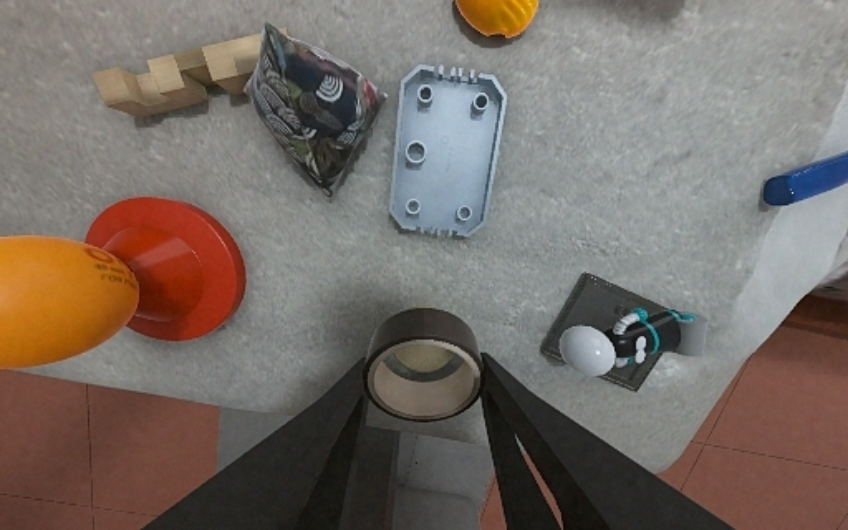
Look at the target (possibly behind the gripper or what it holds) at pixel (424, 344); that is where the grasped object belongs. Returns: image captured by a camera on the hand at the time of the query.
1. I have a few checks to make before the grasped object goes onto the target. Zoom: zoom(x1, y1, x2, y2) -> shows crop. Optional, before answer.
zoom(360, 240, 530, 410)
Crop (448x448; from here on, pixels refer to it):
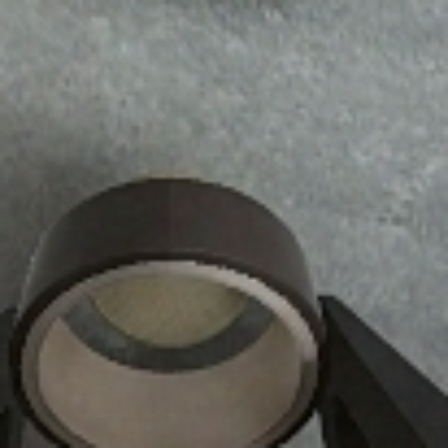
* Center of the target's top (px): [169, 273]
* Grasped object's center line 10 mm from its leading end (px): [169, 339]
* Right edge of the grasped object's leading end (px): [309, 289]
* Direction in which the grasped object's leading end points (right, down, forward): [-0.01, -0.42, 0.91]
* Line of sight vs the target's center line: 29.1°
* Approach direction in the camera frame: [-0.02, -0.19, 0.98]
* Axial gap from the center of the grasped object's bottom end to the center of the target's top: 7.6 mm
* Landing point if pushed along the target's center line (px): [168, 270]
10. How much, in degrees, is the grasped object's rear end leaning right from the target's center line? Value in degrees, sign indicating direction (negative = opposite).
-1.1
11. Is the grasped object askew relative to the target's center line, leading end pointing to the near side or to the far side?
Near side
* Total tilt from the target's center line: 13.9°
